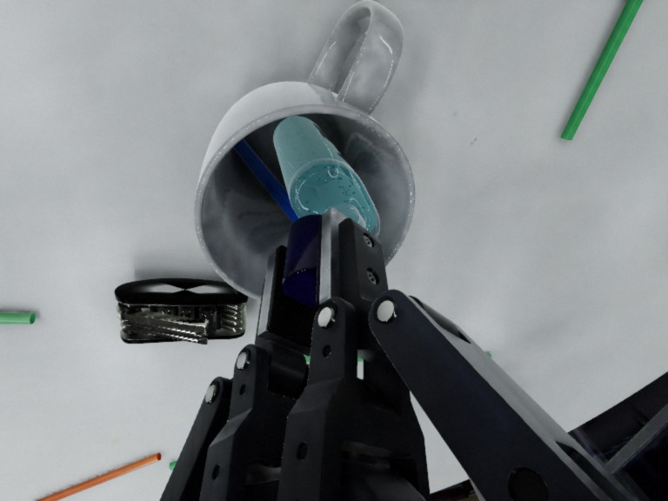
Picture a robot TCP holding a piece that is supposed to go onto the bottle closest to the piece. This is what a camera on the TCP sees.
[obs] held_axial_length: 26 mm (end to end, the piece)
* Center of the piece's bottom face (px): (317, 234)
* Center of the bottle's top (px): (341, 220)
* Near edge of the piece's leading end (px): (307, 214)
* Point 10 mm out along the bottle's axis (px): (347, 232)
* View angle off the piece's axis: 46°
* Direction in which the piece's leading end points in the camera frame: [0.00, -0.75, 0.67]
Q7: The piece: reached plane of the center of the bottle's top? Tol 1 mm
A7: No
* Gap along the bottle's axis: 9.5 mm
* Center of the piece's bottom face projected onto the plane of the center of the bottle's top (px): (313, 222)
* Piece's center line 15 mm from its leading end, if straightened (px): (325, 256)
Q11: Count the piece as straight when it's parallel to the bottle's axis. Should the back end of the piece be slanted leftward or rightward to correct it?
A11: It should be slanted rightward.
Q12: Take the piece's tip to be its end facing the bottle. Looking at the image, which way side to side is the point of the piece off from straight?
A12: Right
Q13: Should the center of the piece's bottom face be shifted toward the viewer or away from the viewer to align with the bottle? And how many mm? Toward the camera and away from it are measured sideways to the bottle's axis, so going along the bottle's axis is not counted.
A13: Away, 4.1 mm
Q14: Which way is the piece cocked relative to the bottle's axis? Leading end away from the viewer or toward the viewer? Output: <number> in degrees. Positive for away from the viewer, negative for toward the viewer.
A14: -9
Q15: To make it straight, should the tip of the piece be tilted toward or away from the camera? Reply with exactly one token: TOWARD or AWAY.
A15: AWAY
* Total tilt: 18°
